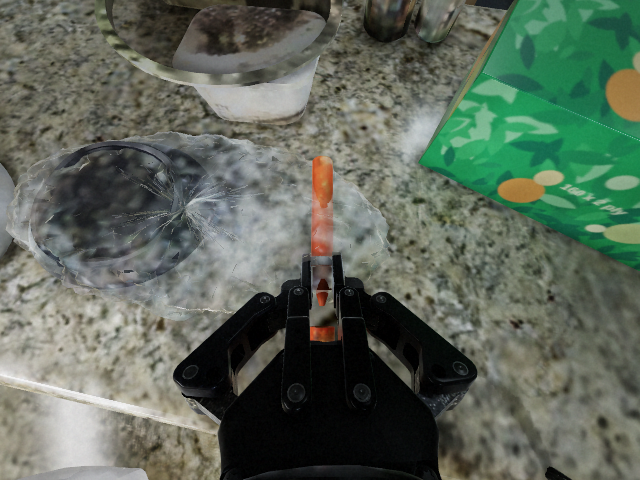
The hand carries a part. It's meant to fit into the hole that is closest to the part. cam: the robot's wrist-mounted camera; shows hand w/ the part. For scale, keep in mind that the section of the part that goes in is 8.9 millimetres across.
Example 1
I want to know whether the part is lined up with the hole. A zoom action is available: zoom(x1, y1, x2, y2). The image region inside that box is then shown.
zoom(270, 250, 370, 350)
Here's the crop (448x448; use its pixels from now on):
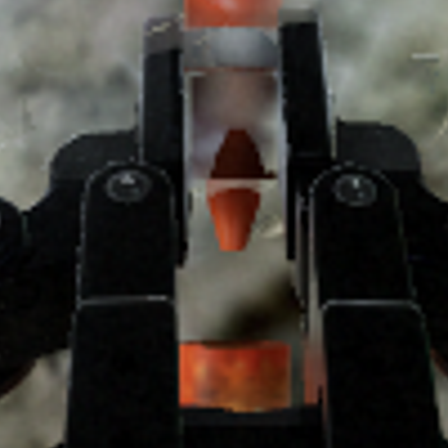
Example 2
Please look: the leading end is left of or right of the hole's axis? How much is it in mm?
0 mm
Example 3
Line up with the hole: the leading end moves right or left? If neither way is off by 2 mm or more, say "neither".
neither
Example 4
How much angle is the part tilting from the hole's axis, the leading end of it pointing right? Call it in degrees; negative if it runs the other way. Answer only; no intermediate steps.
0
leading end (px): (233, 249)
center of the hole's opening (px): (234, 343)
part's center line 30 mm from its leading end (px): (233, 66)
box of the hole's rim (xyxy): [202, 341, 265, 346]
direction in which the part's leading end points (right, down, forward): [0.00, 0.98, -0.18]
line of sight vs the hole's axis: 86°
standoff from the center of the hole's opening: 15 mm
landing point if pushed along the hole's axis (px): (232, 347)
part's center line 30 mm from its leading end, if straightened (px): (235, 68)
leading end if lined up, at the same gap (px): (234, 249)
